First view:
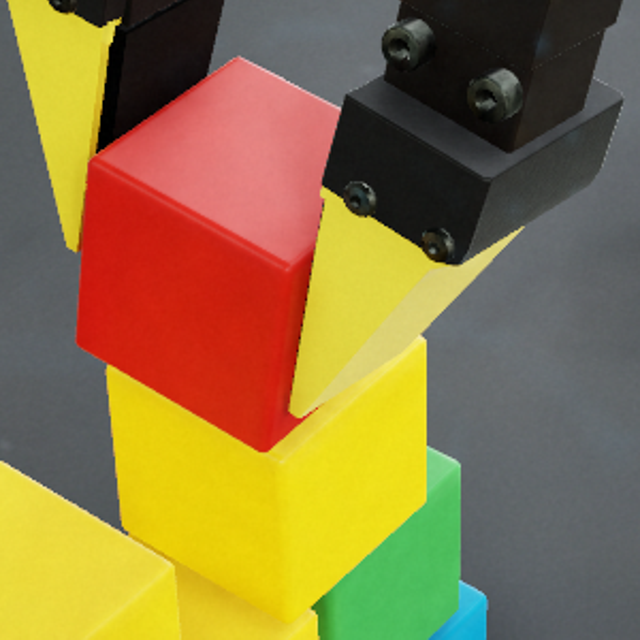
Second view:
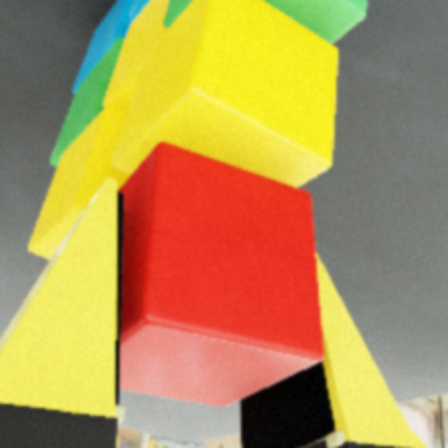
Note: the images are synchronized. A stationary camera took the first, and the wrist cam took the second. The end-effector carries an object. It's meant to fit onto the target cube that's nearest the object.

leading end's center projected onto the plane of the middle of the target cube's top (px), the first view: (241,375)
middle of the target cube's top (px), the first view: (266,350)
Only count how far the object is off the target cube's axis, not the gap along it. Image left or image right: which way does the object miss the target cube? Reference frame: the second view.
Image left
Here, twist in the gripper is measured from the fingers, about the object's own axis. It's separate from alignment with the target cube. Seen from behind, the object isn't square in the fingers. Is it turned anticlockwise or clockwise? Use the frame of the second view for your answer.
anticlockwise
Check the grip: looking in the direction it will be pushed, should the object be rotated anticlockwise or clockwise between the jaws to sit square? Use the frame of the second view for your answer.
It should be rotated clockwise between the jaws.
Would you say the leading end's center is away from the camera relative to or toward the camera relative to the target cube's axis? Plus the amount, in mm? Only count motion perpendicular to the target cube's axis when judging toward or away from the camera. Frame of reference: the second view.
away, 5.2 mm
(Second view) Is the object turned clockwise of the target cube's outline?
No.
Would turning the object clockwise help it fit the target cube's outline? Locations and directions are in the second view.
Yes.
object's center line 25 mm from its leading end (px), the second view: (192,341)
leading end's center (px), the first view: (239,342)
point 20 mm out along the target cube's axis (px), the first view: (260,229)
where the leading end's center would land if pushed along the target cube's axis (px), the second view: (203,180)
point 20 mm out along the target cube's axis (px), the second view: (198,268)
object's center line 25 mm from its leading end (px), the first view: (258,187)
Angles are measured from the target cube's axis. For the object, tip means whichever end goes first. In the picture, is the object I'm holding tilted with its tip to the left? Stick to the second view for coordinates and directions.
Yes
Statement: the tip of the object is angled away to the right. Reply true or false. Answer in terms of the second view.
false
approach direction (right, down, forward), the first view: [0.02, 0.76, 0.64]
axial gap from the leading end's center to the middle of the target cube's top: 5.5 mm
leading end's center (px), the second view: (198,205)
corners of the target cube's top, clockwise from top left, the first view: (99,365), (253,246), (431,336), (281,465)
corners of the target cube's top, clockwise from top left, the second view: (107,166), (189,87), (335,168), (237,227)
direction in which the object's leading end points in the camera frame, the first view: [-0.11, 0.76, 0.64]
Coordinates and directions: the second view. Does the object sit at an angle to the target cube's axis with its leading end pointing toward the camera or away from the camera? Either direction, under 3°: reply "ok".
ok
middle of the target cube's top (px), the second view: (216,167)
